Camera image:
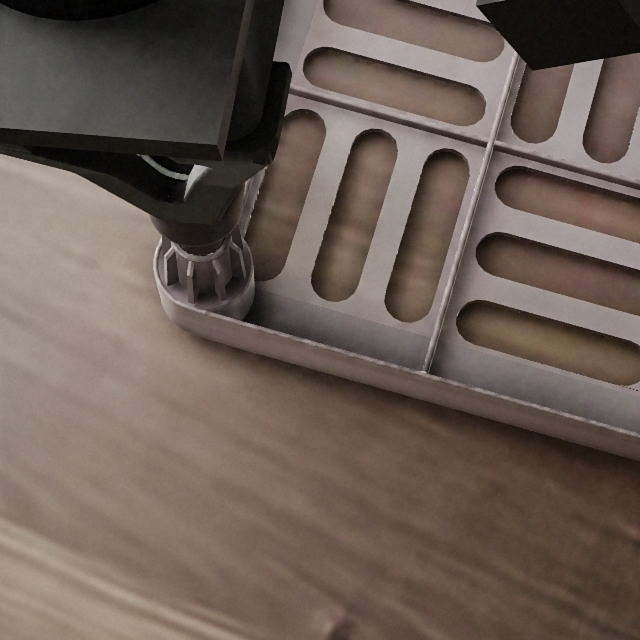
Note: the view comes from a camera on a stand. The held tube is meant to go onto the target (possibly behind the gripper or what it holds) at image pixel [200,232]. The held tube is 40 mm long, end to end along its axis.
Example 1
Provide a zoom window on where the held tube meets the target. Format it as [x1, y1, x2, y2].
[100, 120, 270, 290]
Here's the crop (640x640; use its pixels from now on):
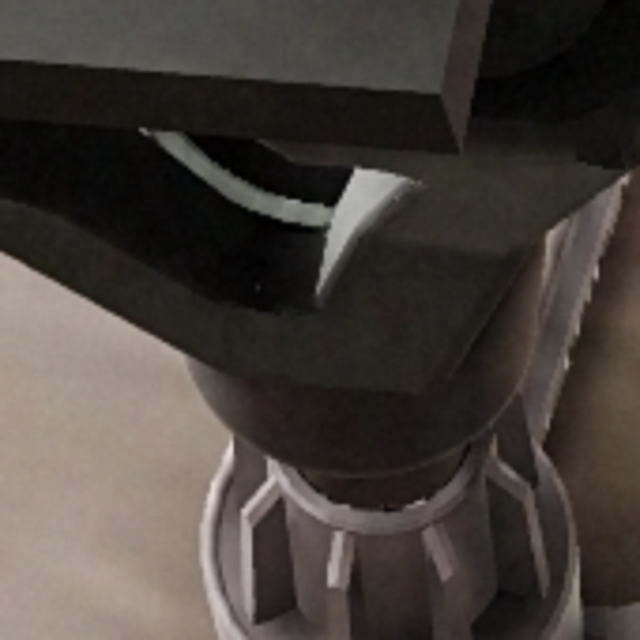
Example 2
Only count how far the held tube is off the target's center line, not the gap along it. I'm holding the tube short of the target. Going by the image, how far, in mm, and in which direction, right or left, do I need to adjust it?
1.0 mm, right
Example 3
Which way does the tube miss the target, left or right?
left
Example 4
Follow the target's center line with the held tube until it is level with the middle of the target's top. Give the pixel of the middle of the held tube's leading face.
(357, 333)
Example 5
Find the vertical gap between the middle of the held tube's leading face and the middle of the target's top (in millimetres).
1.4 mm
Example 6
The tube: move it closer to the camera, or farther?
Closer
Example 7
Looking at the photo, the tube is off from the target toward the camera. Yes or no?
No
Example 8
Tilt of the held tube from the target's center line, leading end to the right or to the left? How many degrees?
left, 1.4°
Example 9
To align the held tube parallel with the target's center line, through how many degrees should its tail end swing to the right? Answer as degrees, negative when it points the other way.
-1.4
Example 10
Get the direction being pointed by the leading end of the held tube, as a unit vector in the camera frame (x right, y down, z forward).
[-0.05, 0.40, 0.92]
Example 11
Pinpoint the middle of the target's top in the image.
(380, 423)
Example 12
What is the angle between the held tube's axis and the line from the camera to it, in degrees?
26.6°
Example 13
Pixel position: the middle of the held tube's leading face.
(357, 325)
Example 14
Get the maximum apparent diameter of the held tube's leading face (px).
361 px
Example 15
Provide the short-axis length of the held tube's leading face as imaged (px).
321 px
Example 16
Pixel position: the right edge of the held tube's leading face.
(536, 315)
